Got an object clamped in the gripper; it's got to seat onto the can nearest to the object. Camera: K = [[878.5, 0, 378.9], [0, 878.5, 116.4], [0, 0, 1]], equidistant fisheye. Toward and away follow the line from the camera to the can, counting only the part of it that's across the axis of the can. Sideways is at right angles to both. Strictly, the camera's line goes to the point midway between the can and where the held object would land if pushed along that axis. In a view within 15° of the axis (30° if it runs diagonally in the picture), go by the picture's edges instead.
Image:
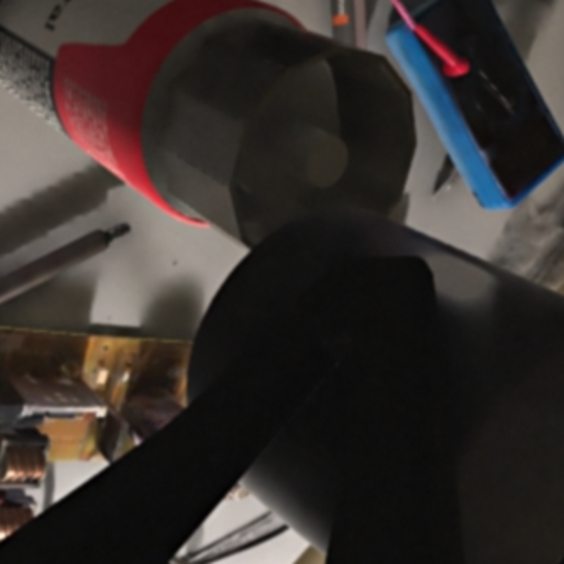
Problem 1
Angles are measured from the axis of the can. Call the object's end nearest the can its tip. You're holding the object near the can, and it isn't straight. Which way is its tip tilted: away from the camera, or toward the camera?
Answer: away

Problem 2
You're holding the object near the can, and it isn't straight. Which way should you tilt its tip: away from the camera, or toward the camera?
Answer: toward

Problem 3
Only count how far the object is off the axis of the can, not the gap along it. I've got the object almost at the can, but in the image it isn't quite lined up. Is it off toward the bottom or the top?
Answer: bottom

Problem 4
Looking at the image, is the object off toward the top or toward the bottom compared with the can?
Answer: It's off toward the bottom of the image.

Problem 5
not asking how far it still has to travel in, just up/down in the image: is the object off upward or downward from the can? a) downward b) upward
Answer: a

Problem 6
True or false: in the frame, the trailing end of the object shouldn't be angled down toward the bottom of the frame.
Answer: False

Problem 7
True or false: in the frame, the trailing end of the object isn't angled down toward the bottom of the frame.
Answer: True

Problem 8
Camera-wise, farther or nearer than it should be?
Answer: Nearer
